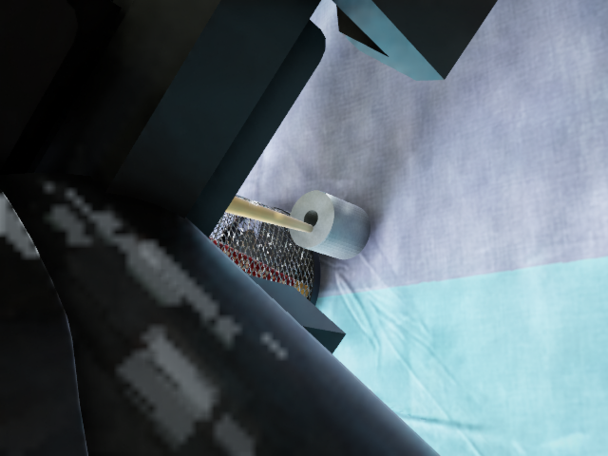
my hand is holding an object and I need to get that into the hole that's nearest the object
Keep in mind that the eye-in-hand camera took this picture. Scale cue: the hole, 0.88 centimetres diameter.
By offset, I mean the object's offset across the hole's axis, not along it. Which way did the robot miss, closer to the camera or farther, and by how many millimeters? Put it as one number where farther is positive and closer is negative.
-6 mm
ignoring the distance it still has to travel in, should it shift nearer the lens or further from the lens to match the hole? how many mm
further from the lens, 6 mm
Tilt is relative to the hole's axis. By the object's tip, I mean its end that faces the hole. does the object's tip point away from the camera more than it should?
yes
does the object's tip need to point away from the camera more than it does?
no
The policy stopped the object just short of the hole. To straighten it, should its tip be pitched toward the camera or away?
Its tip should be pitched toward the camera.
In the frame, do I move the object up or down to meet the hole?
up
